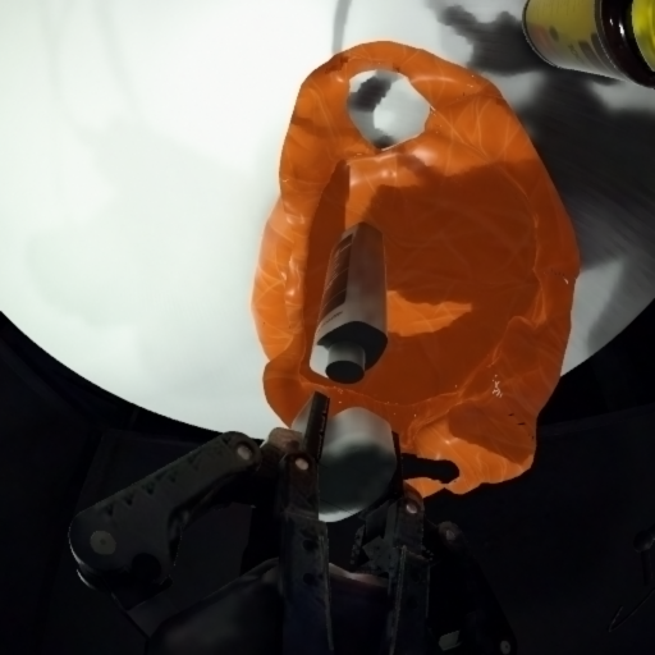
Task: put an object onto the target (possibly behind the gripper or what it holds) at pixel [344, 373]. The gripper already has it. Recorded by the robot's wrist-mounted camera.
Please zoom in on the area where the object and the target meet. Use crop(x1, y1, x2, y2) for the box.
crop(170, 320, 420, 570)
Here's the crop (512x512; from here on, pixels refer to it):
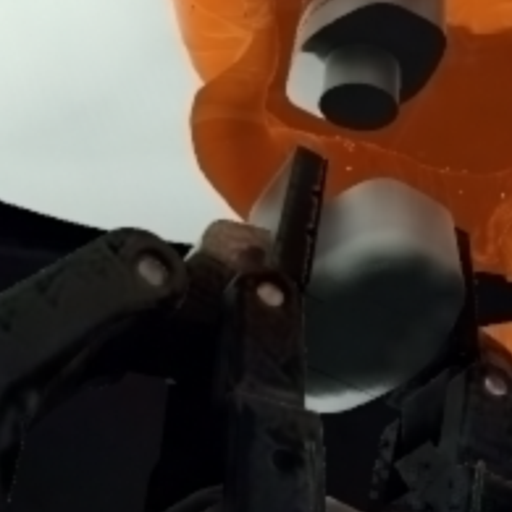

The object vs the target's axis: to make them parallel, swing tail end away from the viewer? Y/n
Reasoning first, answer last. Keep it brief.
If it were straight, the object would be seen about 66° from end-on
It's seen about 40° from end-on
Its tail end leans 66 - 40 = 26° toward the viewer, so its leading end points away from the viewer
=> Yes

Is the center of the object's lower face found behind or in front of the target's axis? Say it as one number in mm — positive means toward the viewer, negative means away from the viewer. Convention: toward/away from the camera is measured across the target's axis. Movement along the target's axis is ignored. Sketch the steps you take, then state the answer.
Leading end at (354, 268), target at (358, 108)
Gap along the axis ≈ 36.8 mm
Pushed straight on, it lands at (367, 123)
Its miss has a component of 13.8 px away from the viewer
Scale that way ≈ 2.61 px/mm
Offset = 13.8 / 2.61 = 5.3 mm
=> -5.3

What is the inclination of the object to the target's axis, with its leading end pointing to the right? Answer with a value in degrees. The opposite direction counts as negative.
-3

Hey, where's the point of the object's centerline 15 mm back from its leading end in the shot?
(353, 320)

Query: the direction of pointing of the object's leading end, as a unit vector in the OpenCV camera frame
[0.05, -0.32, 0.94]

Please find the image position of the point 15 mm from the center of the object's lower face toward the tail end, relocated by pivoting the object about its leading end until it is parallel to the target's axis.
(347, 338)
